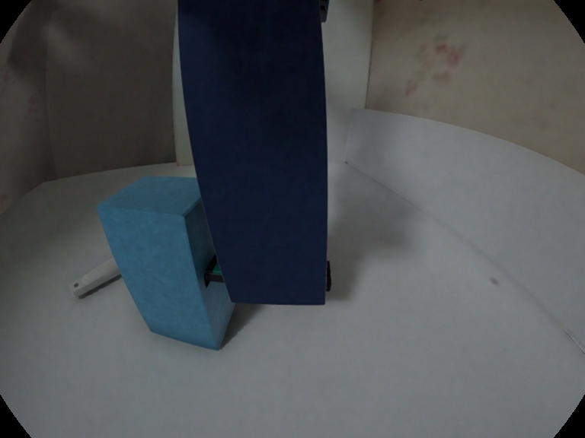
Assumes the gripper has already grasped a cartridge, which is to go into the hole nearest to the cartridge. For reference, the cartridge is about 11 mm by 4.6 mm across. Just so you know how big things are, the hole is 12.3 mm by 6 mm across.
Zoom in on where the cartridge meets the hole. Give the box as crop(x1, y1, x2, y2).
crop(130, 230, 230, 330)
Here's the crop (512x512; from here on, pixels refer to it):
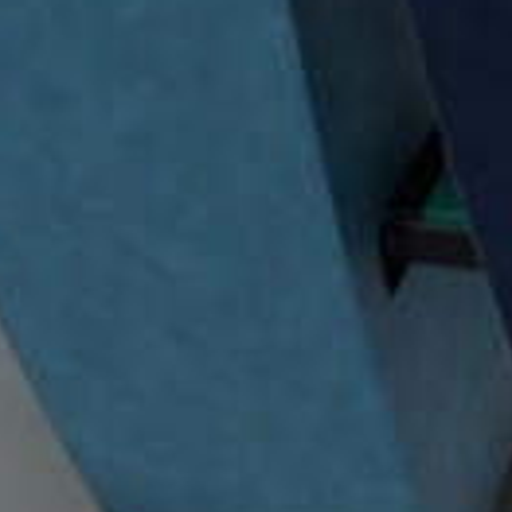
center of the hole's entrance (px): (416, 208)
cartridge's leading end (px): (414, 184)
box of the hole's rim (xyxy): [377, 128, 450, 298]
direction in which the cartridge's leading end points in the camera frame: [-1.00, -0.06, 0.06]
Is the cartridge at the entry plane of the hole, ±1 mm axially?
yes
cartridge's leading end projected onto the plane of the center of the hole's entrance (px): (409, 184)
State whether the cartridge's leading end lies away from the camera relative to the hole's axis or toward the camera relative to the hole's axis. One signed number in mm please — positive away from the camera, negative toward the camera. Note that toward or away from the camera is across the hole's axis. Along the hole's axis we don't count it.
-2
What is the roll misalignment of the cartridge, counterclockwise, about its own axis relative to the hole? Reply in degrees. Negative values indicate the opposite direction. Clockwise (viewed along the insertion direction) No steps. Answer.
-2.4
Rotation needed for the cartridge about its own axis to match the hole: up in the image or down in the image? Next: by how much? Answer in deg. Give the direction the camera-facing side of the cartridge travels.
down, 2.4 deg
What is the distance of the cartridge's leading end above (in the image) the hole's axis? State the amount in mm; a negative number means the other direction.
2
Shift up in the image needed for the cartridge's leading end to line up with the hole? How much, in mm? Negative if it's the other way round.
-2
